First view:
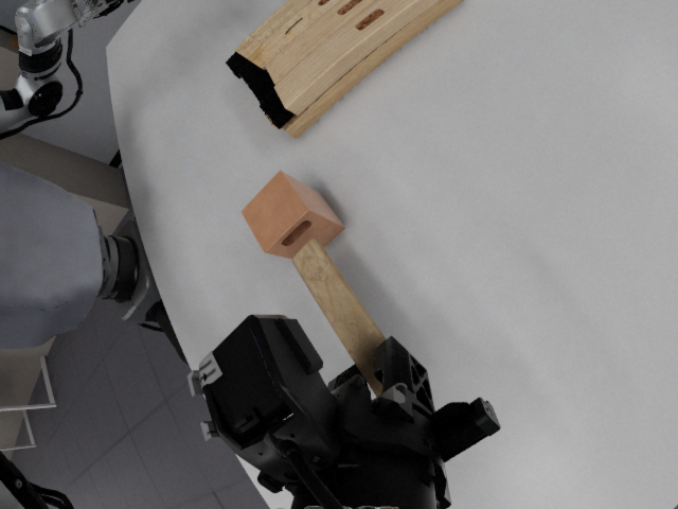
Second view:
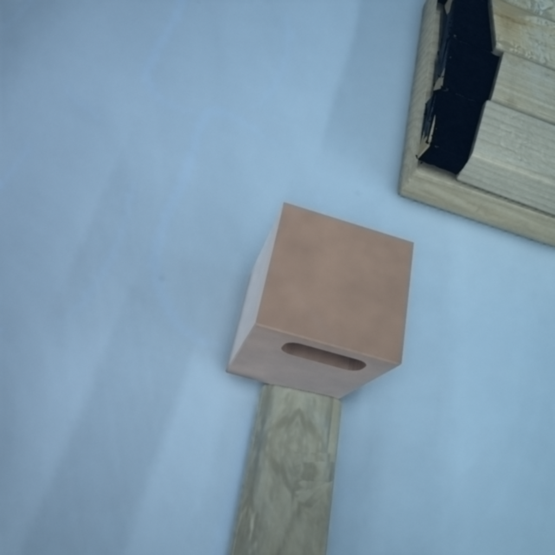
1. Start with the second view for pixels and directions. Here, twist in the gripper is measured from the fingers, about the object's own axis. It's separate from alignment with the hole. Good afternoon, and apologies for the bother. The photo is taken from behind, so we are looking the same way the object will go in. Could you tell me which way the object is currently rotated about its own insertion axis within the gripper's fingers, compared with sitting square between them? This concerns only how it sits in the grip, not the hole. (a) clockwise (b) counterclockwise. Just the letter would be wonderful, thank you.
b
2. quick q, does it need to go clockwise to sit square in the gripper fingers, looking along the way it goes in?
yes
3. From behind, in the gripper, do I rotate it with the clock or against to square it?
with
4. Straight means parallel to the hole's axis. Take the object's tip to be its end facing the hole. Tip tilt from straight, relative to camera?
4° away from the camera.
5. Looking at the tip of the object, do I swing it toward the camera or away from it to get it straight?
Toward
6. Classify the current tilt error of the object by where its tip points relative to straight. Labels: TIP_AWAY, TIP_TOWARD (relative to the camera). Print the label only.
TIP_AWAY
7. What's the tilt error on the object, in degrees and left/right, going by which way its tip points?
2° left
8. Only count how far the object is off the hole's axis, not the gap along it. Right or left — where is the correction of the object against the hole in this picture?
Right
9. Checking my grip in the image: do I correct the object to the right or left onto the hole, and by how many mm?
Right, 4.6 mm
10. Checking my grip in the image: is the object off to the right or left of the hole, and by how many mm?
Left, 4.6 mm
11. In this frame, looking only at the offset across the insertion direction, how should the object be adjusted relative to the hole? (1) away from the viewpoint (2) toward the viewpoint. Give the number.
2
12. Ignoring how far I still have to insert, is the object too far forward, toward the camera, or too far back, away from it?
It's too far back.
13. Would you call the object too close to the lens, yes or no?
No
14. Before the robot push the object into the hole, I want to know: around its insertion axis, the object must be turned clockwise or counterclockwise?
Clockwise
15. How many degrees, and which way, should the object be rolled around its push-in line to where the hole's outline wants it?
6° clockwise.
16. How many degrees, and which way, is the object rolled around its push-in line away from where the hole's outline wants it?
6° counterclockwise.
